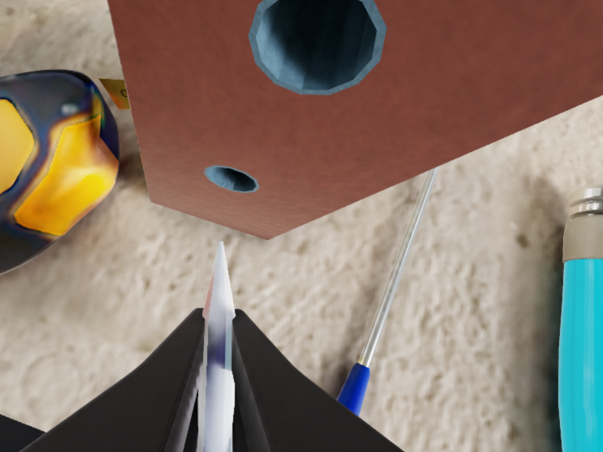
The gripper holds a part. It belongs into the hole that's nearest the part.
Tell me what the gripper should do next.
Tilt the part's back end 14° left and 8° to the far side, pivoting on its leading end. Move the part 2 mm left. Then slide it straight in.
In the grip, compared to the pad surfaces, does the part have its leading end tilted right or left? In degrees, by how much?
0°
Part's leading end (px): (220, 241)
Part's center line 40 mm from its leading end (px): (215, 429)
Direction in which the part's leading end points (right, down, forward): [0.02, -0.95, 0.31]
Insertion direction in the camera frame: [0.27, -0.94, 0.19]
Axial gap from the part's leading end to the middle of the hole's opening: 15 mm
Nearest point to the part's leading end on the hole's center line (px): (214, 238)
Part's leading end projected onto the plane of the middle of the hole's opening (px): (237, 184)
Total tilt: 16°
